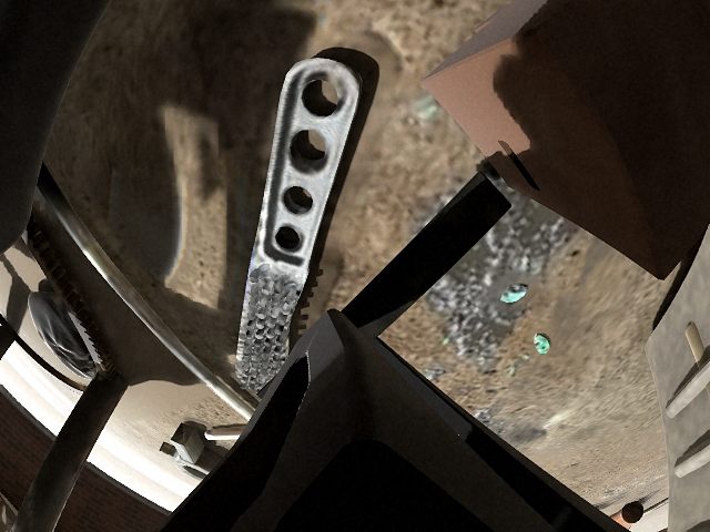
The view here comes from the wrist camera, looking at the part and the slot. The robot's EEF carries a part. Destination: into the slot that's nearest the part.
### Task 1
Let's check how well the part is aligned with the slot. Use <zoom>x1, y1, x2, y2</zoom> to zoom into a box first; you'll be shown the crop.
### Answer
<zoom>320, 80, 590, 350</zoom>
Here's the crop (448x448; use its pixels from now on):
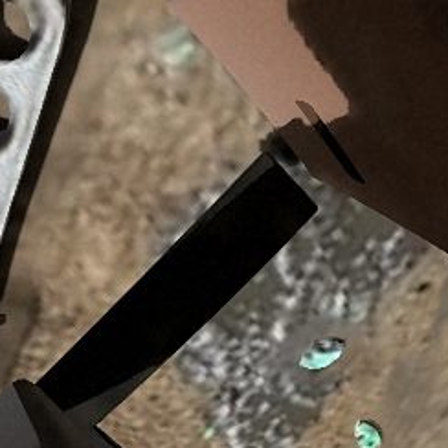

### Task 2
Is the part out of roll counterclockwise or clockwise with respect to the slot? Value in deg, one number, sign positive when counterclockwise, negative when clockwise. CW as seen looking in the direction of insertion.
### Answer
13

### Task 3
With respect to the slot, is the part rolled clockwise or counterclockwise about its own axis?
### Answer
Counterclockwise

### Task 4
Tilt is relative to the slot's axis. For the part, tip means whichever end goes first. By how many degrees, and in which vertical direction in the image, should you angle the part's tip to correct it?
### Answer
3° down

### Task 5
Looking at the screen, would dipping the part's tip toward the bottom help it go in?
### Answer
Yes

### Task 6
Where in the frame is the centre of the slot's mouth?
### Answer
(331,142)

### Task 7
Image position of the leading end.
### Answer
(292,179)

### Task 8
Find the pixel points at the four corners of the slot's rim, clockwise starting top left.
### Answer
(292,99), (308,102), (367,185), (349,177)

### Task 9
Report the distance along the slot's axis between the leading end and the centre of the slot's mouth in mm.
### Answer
7.6 mm

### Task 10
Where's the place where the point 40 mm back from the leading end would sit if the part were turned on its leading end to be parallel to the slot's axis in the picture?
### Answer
(78,370)

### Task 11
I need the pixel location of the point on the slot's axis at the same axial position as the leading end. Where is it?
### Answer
(292,178)

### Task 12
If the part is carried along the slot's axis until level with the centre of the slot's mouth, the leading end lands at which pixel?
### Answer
(331,142)

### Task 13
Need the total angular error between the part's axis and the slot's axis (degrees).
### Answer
3°
